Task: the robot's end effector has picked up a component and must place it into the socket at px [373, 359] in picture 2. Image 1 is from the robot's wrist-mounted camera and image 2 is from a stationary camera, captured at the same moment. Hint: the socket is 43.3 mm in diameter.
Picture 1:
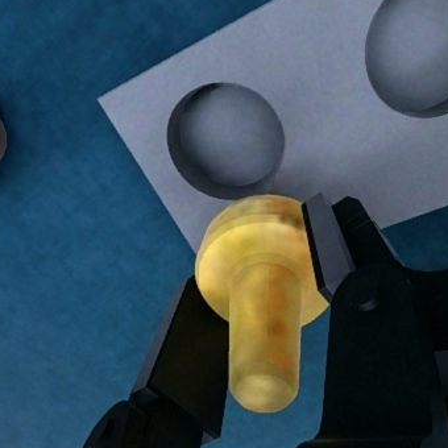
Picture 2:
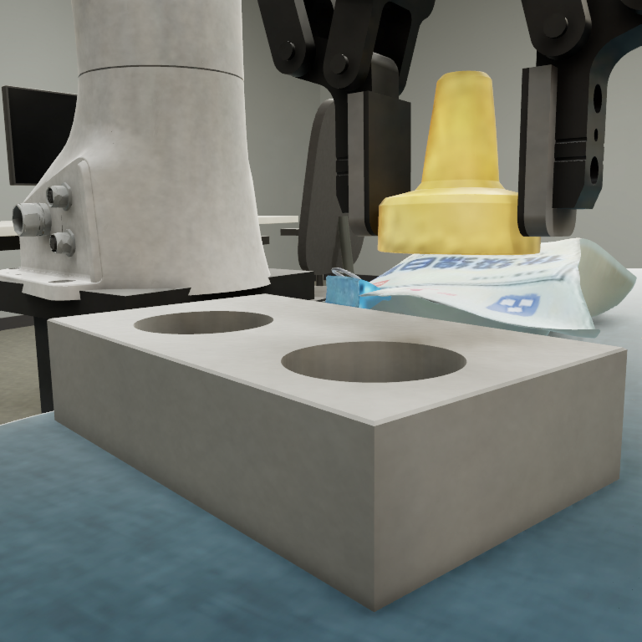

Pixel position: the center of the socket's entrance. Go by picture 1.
(225, 145)

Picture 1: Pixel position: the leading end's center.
(268, 251)

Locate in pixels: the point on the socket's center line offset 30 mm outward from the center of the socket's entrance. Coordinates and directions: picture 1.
(204, 172)

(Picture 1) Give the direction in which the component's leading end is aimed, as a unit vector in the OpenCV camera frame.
[0.05, -0.37, 0.93]

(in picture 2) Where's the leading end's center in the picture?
(457, 253)

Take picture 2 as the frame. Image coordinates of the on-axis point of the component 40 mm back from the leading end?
(460, 95)

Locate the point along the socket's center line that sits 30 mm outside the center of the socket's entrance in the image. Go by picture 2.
(373, 230)

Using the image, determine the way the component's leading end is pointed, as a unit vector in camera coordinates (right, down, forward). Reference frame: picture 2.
[0.01, 0.99, 0.15]

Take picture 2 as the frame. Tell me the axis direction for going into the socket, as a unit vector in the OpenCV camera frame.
[0.01, 0.99, 0.17]

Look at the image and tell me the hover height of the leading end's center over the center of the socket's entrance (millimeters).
22.7 mm

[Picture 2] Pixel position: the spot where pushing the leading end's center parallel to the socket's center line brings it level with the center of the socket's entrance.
(455, 338)

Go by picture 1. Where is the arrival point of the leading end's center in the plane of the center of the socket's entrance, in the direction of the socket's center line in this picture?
(271, 219)

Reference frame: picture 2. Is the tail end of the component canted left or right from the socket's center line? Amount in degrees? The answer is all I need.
left, 0.2°

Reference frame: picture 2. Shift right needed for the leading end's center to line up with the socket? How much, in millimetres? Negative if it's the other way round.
-20.4

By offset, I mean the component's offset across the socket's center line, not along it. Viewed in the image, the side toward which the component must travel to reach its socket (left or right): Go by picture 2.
Left

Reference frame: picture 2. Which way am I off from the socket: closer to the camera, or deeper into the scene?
Deeper into the scene.

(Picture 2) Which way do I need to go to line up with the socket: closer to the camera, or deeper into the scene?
Closer to the camera.

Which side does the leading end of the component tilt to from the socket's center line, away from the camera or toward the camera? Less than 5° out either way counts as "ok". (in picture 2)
ok

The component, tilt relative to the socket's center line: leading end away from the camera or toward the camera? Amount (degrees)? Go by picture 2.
toward, 1.0°
